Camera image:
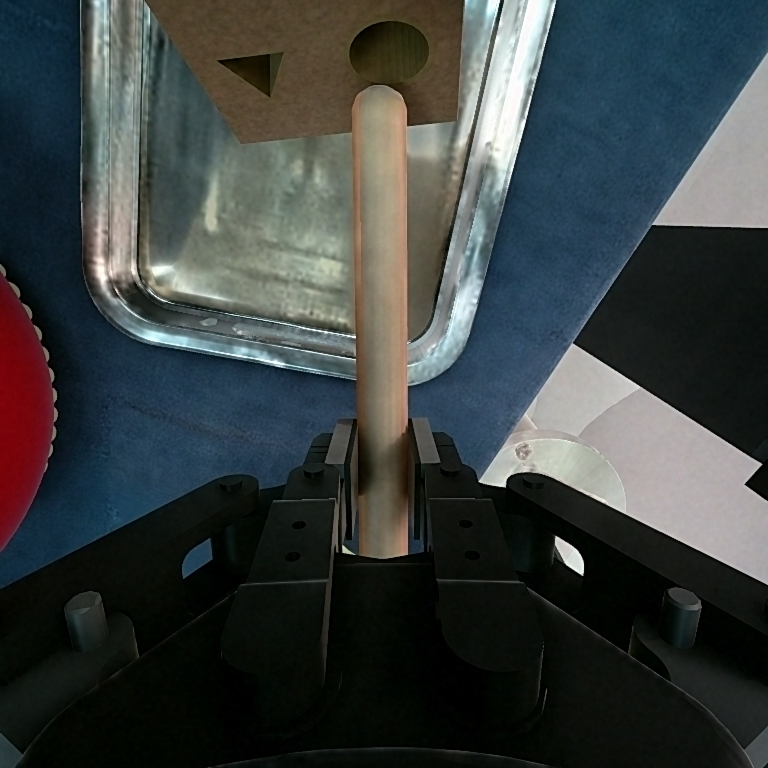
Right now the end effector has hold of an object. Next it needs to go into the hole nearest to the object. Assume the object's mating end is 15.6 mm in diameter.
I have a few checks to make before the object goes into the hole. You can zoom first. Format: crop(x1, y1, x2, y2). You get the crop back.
crop(130, 0, 500, 370)
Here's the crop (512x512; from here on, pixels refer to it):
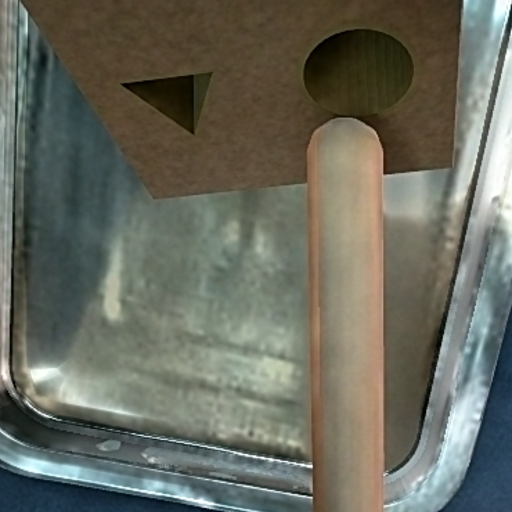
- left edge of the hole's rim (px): (303, 79)
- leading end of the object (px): (344, 126)
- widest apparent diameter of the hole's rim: 111 px
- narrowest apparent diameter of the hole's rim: 86 px
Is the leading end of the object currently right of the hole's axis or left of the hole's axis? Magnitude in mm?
3.2 mm left
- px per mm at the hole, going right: 5.1
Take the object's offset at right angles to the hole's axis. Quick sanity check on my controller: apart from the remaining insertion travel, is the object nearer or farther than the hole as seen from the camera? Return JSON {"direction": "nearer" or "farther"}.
{"direction": "farther"}
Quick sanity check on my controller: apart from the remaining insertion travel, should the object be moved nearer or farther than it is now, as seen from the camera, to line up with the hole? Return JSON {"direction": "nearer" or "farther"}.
{"direction": "nearer"}
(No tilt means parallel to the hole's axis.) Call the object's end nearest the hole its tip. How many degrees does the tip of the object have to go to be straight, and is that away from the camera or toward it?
14°, away from the camera
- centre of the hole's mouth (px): (358, 76)
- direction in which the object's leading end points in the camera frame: [-0.01, -0.99, -0.13]
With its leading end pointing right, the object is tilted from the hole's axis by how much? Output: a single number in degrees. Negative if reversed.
2
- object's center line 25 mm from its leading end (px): (345, 253)
